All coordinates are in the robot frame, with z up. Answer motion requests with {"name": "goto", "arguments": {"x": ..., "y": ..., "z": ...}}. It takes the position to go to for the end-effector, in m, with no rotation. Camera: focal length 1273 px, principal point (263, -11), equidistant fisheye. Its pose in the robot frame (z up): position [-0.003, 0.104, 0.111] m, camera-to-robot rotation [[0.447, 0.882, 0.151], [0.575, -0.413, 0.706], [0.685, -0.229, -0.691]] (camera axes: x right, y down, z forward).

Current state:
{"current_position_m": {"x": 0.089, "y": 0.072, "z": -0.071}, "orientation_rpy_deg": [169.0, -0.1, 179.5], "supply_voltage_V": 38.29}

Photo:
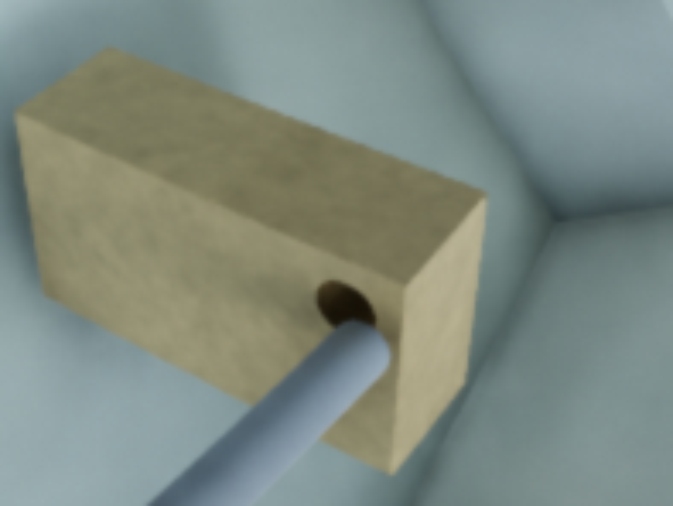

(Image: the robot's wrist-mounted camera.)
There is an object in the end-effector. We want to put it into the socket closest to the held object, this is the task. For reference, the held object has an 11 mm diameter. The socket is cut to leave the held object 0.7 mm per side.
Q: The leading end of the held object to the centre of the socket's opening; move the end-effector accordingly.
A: {"name": "goto", "arguments": {"x": 0.083, "y": 0.074, "z": -0.074}}
